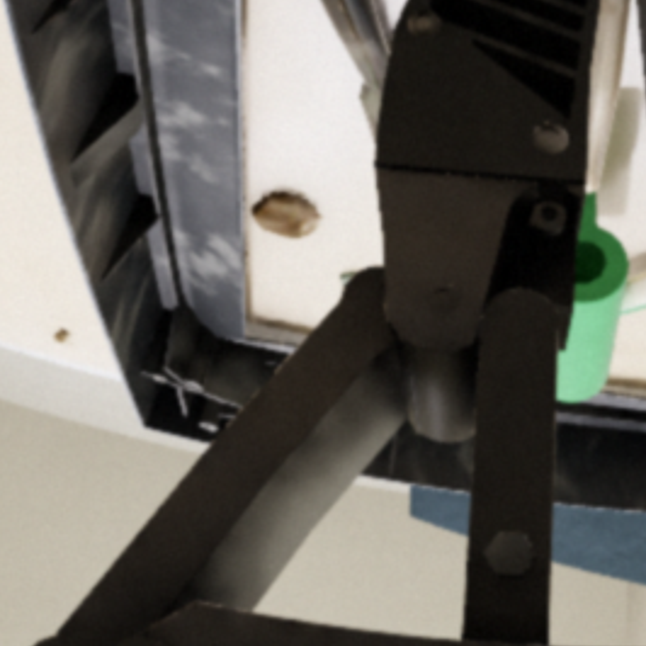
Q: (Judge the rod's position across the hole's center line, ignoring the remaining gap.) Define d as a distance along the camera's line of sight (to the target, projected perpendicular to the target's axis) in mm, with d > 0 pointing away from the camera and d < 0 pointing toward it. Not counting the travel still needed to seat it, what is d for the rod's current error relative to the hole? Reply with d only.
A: 4.2
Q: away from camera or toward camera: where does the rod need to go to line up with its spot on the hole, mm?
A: toward camera, 4.2 mm
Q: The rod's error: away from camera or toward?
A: Away from the camera.
